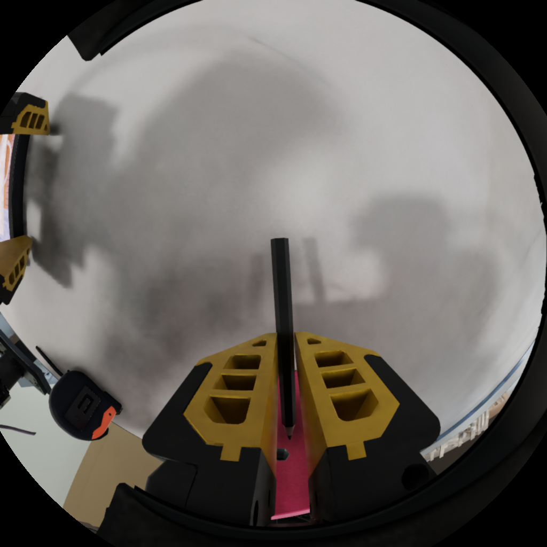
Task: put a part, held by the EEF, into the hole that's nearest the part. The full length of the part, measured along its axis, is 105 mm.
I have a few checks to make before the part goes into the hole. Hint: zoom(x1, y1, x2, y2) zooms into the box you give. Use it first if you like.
zoom(250, 370, 350, 470)
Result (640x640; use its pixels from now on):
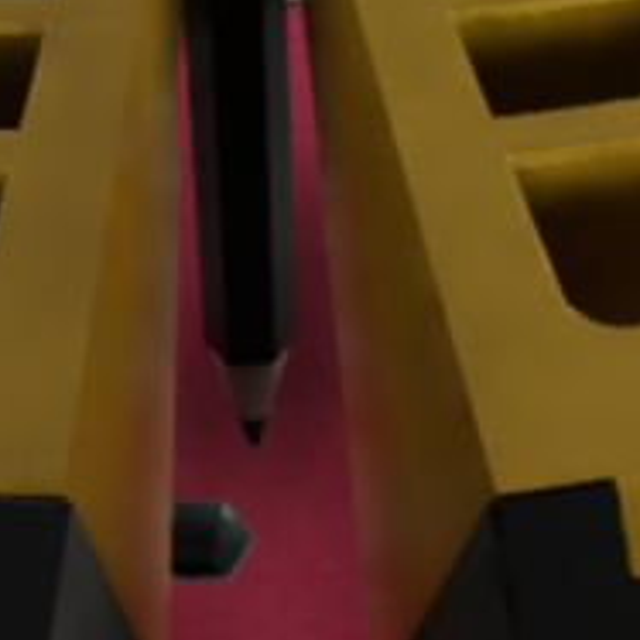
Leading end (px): (253, 441)
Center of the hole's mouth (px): (200, 539)
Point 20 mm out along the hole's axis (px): (214, 457)
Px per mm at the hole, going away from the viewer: 9.6
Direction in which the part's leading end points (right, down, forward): [0.06, 1.00, 0.05]
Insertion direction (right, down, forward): [-0.03, 0.93, 0.38]
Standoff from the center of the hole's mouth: 9 mm
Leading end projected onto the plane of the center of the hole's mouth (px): (245, 477)
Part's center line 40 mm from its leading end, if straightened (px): (302, 200)
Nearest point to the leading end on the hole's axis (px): (206, 506)
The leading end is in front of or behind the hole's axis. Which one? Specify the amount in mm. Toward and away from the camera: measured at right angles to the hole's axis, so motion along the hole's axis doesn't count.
Behind, 7 mm
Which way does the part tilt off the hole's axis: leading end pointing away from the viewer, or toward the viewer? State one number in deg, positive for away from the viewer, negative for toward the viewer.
-18
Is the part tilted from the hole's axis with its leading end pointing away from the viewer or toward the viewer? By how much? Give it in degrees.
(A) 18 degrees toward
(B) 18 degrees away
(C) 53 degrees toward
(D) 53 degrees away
A
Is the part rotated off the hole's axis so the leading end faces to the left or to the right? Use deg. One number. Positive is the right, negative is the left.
8
